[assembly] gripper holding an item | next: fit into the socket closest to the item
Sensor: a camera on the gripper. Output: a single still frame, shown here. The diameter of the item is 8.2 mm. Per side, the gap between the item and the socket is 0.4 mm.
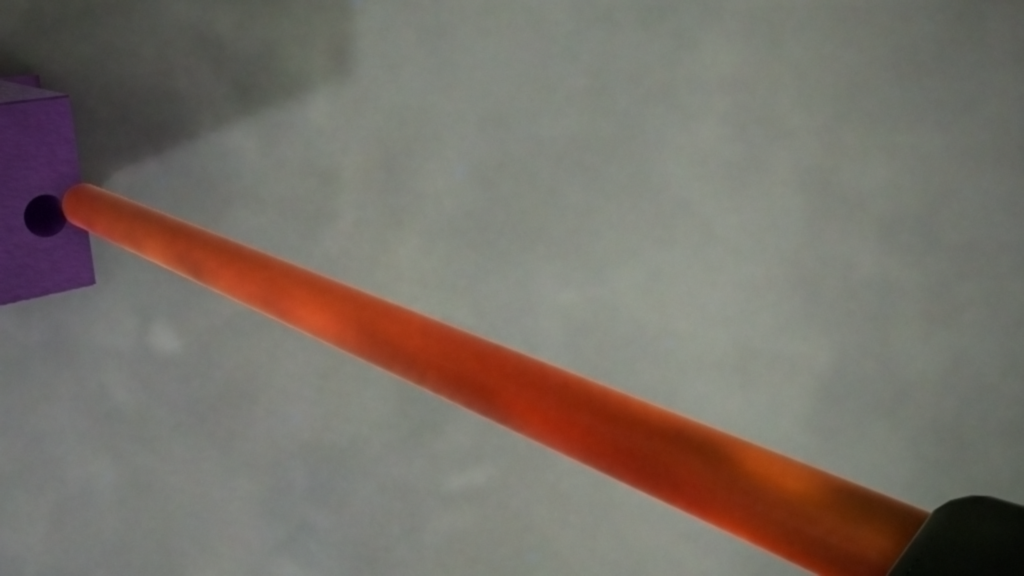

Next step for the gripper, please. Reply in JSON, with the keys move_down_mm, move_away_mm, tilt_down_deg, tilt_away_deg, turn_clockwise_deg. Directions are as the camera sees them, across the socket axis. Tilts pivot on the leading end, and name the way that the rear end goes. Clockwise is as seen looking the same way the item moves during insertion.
{"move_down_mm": 4.8, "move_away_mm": 4.2, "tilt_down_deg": -1, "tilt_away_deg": 1, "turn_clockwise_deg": 0}
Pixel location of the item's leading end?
(83, 204)
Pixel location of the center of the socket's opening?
(46, 215)
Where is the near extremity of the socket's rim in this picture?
(25, 207)
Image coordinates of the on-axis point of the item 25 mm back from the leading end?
(134, 226)
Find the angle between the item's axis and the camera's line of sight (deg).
22
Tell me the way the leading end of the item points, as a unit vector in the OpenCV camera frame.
[-0.63, -0.21, 0.75]
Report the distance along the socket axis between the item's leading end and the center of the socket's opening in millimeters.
24.5 mm
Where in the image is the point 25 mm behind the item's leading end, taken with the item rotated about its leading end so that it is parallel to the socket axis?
(138, 225)
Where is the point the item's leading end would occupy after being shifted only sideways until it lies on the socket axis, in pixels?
(92, 235)
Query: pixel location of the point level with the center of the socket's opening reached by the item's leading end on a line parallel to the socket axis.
(36, 186)
